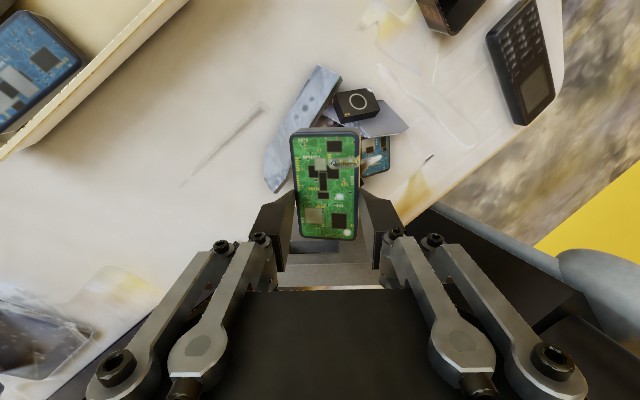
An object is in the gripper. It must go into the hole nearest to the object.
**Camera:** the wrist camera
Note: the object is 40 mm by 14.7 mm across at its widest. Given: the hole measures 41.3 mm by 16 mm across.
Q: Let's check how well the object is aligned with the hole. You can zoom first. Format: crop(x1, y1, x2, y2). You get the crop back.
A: crop(210, 50, 460, 300)
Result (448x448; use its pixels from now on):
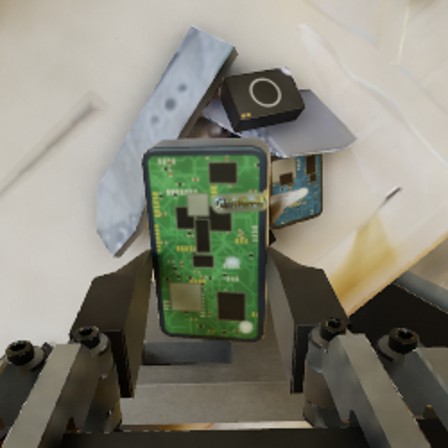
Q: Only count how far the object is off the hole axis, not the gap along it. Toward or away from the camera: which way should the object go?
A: Away from the camera
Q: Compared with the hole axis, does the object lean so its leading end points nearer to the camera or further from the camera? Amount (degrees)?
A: Nearer, 0.4 deg
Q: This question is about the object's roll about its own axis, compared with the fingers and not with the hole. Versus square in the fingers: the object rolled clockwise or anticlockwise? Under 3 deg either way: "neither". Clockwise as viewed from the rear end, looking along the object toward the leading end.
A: Clockwise
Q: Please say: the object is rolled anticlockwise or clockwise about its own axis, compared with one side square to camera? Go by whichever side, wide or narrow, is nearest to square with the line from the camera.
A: Clockwise
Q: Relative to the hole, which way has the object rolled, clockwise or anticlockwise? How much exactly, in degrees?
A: Clockwise, 9.1 deg
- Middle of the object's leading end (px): (213, 330)
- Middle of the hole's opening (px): (184, 353)
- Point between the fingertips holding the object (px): (208, 257)
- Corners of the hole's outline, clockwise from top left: (140, 343), (231, 340), (232, 363), (134, 366)
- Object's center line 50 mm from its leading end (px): (208, 208)
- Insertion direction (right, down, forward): [0.06, 0.89, 0.46]
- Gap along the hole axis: 19.7 mm
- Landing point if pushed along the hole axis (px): (215, 369)
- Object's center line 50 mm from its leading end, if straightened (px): (208, 208)
